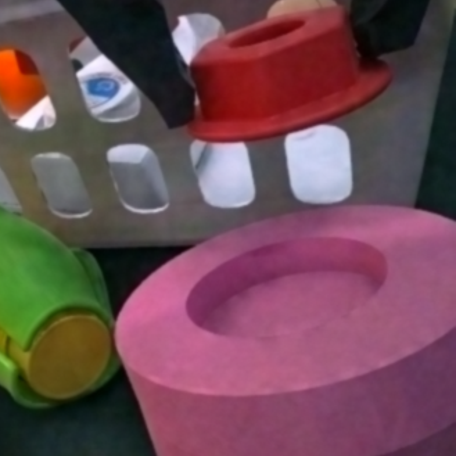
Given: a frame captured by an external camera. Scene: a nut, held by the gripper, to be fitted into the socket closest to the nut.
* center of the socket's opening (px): (280, 282)
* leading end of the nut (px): (283, 103)
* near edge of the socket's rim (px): (292, 332)
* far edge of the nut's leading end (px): (272, 80)
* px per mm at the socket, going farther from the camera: 2.5
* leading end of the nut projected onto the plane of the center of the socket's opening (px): (330, 255)
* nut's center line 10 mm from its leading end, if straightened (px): (266, 49)
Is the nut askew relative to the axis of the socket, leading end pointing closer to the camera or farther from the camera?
farther
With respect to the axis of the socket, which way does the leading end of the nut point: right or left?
left
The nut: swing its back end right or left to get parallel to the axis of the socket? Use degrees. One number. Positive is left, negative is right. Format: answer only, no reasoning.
2
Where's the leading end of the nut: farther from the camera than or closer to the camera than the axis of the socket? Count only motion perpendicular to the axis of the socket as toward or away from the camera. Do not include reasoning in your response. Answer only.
farther
